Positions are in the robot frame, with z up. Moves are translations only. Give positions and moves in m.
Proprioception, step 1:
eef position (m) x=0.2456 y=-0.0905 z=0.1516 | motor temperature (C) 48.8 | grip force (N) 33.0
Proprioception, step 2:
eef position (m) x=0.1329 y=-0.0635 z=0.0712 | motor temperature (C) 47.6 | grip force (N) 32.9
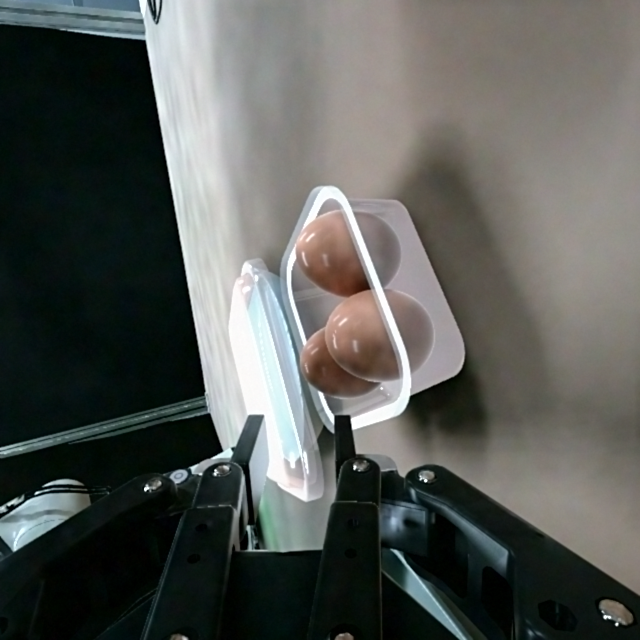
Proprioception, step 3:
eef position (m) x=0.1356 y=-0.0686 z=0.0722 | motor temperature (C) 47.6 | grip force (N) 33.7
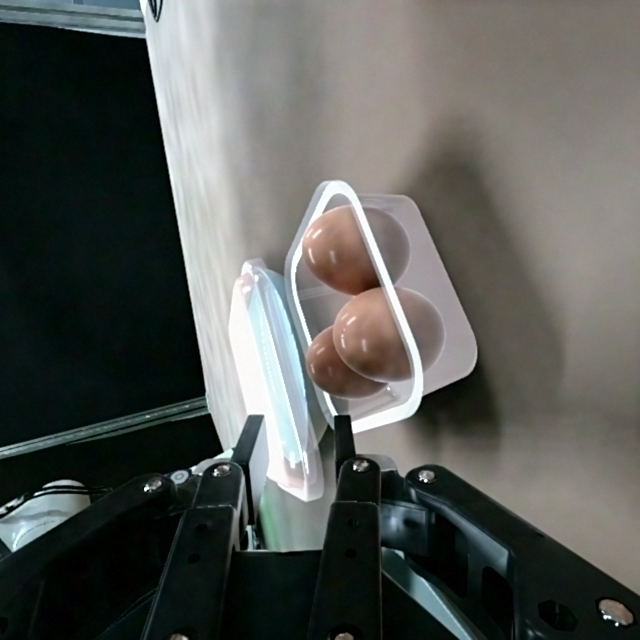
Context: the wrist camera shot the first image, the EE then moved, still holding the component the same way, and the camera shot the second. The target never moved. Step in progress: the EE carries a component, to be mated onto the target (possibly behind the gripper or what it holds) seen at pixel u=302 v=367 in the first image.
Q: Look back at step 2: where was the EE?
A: x=0.1329 y=-0.0635 z=0.0712

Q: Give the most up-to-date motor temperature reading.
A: 47.6 C

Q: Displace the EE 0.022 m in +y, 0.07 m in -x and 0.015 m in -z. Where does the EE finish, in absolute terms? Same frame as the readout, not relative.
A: x=0.0656 y=-0.0466 z=0.0572
